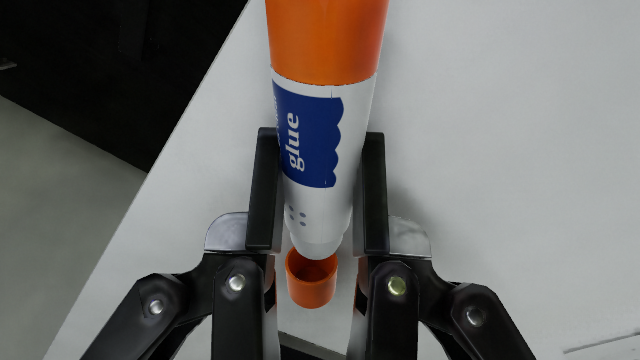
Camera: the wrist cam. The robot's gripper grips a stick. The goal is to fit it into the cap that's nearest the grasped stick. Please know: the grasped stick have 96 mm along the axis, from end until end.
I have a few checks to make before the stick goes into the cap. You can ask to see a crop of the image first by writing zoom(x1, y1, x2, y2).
zoom(160, 20, 500, 360)
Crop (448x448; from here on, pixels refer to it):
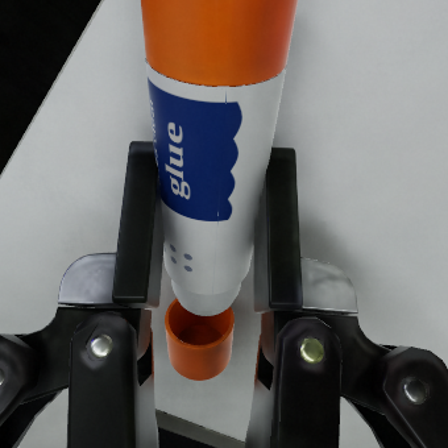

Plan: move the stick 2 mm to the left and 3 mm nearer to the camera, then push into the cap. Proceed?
No. That move goes the wrong way. Tilt the stick's rear end 7° further from the camera, pivoting on its leading end. Shift the stick 2 mm to the left and 3 mm further from the camera. Then guide it straight in.
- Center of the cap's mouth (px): [199, 317]
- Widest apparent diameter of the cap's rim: 62 px
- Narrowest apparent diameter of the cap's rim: 53 px
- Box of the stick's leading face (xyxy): [176, 264, 236, 315]
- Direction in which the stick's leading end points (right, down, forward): [-0.04, 0.72, 0.69]

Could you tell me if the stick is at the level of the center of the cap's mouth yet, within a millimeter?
No
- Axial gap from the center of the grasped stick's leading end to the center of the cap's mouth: 20 mm
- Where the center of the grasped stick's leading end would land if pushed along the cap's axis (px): [205, 323]
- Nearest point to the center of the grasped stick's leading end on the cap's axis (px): [199, 282]
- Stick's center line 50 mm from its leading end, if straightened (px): [206, 163]
